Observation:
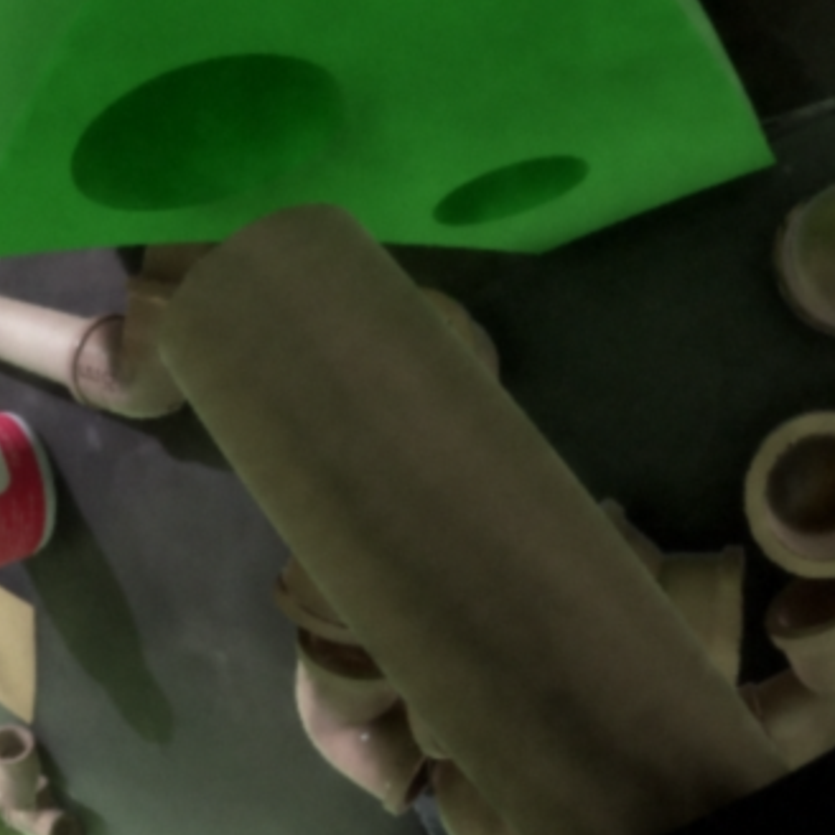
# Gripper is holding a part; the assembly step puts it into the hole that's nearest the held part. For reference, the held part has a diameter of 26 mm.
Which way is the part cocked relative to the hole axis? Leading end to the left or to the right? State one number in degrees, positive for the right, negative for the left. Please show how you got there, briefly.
Leading end at (262, 294)
50 mm back along its center line: (556, 673)
If it were straight, that would be at (405, 715)
The difference has a component of 140.5 px to the right
At about 9.38 px/mm, that's 140.5 / 9.38 = 15.0 mm
Its back end leans asin(15.0 / 50) = 17° that way, so its leading end points to the left
Final answer: -17

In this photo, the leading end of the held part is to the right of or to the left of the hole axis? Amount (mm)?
1.0 mm right

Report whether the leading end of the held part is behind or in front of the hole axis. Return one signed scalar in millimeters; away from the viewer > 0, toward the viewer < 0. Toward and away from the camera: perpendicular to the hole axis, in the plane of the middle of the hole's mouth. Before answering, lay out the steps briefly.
Leading end at (262, 294), hole at (210, 143)
Gap along the axis ≈ 15.7 mm
Pushed straight in, it lands at (228, 172)
Its miss has a component of 33.3 px away from the viewer
Scale that way ≈ 4.16 px/mm
Offset = 33.3 / 4.16 = 8.0 mm
Final answer: 8.0

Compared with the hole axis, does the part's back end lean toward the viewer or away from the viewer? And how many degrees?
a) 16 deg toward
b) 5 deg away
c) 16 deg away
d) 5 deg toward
a
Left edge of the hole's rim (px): (78, 189)
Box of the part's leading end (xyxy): [156, 200, 360, 375]
